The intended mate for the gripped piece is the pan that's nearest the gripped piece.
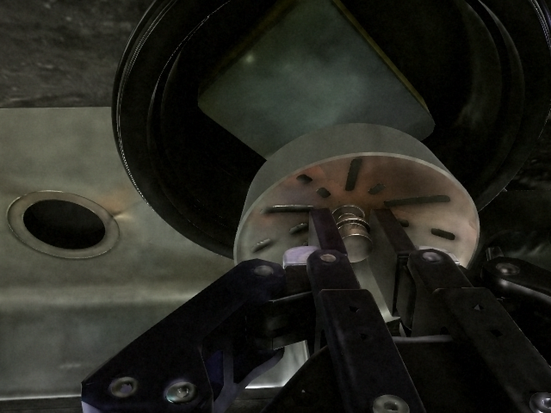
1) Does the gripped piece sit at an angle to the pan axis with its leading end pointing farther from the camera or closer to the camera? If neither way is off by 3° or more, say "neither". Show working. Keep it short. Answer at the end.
Leading end at (345, 212)
20 mm back along its center line: (353, 248)
If it were straight, that would be at (354, 253)
The difference has a component of 5.1 px closer to the camera
At about 1.62 px/mm, that's 5.1 / 1.62 = 3.1 mm
Its rear end leans asin(3.1 / 20) = 9° that way, so its leading end points farther from the camera
=> Farther
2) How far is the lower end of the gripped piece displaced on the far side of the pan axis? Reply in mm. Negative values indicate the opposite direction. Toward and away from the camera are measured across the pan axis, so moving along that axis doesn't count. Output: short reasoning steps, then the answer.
Leading end at (345, 212), pan at (333, 155)
Gap along the axis ≈ 26.1 mm
Pushed straight in, it lands at (335, 166)
Its miss has a component of 11.5 px farther from the camera
Scale that way ≈ 1.72 px/mm
Offset = 11.5 / 1.72 = 6.7 mm
=> 6.7
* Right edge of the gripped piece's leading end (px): (448, 190)
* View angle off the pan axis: 43°
